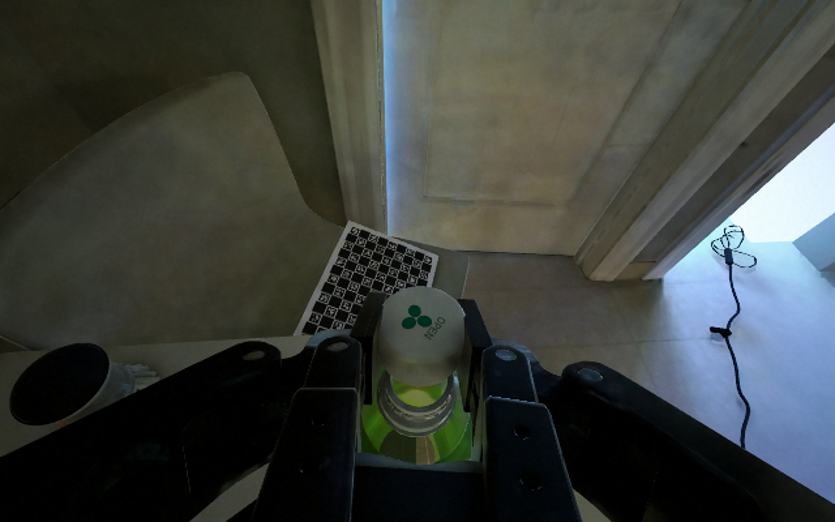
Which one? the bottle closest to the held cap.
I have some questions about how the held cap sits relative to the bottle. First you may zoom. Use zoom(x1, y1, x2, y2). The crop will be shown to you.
zoom(340, 240, 530, 430)
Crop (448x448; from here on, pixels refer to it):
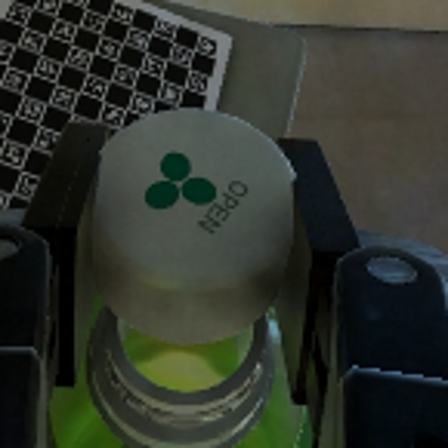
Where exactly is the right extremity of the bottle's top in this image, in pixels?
[268, 332]
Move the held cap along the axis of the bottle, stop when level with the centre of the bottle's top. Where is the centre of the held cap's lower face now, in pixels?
[185, 266]
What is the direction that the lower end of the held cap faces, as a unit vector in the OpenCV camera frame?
[-0.04, 0.68, 0.73]
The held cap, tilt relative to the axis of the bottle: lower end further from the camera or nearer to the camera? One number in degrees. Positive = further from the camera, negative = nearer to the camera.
-6
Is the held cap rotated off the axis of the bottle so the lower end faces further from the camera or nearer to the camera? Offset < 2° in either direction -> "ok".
nearer
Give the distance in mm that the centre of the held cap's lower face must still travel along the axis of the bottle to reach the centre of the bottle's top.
6 mm
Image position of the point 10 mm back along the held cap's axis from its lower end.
[190, 216]
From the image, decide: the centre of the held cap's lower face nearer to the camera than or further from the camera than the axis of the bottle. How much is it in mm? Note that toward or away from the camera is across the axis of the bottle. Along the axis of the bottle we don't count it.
8 mm further
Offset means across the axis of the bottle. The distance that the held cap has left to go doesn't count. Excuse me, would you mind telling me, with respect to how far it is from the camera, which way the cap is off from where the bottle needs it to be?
Too far from the camera
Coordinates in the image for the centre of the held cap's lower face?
[187, 251]
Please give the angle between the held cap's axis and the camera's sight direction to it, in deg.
29
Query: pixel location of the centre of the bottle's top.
[186, 319]
